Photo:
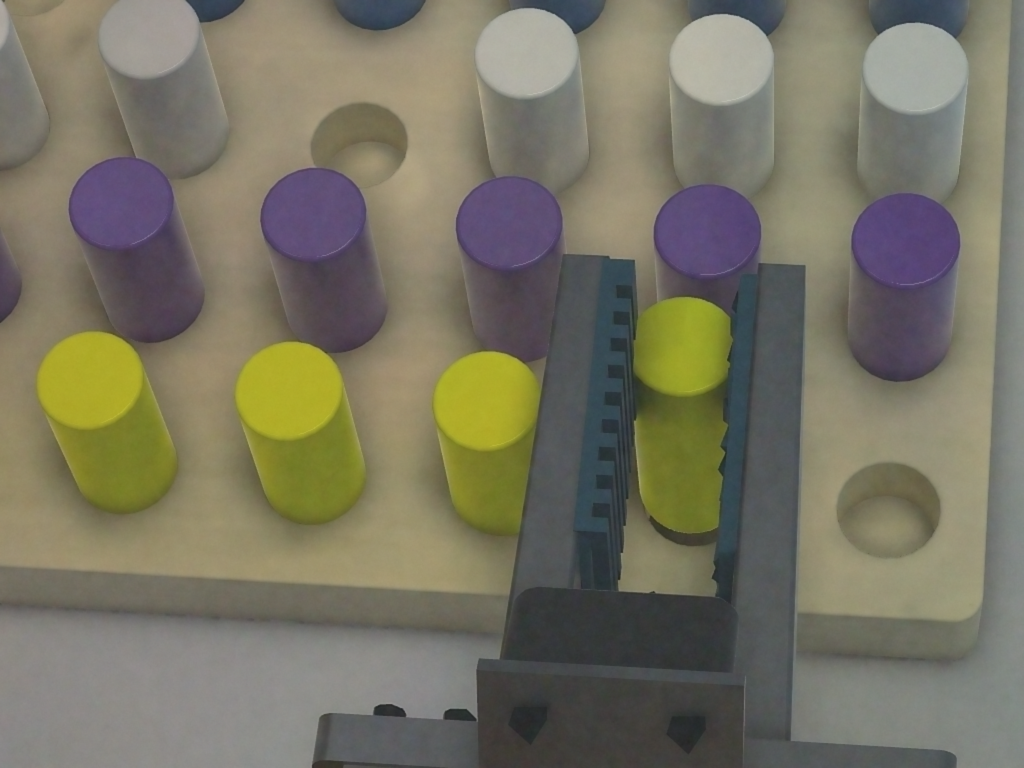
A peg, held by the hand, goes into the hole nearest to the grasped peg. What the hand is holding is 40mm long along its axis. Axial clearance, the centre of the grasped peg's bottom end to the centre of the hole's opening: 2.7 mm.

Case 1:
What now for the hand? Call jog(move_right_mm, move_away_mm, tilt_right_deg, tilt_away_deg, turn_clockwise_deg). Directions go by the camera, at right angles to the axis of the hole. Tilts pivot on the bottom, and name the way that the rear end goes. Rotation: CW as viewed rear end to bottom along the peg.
jog(0.2, -0.4, 0, -3, 0)
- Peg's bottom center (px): [692, 487]
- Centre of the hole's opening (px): [694, 498]
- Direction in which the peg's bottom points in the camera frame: [0.07, 0.47, 0.88]
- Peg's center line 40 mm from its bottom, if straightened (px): [685, 362]
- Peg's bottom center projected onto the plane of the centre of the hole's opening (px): [693, 495]
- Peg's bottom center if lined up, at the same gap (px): [694, 490]
